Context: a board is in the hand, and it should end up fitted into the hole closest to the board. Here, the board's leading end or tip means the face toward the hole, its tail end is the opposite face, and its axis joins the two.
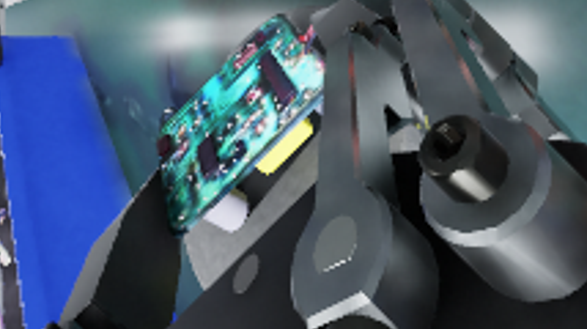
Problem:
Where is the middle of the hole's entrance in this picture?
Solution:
[271, 134]
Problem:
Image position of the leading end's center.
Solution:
[277, 141]
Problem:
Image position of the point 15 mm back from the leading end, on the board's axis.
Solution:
[247, 119]
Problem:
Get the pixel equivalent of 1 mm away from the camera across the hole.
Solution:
1.9
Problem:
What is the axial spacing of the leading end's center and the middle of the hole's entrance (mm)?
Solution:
7.2
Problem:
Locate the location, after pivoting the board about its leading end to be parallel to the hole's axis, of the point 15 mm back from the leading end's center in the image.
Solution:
[244, 126]
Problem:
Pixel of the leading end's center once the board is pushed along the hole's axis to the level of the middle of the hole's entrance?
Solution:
[291, 148]
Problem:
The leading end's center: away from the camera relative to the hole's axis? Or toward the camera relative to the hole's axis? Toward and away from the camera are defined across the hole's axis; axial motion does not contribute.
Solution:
toward
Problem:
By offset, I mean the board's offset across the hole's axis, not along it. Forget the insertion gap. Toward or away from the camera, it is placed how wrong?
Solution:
Too much toward the camera
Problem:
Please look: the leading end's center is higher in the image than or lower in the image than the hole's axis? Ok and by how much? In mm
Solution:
1.3 mm lower
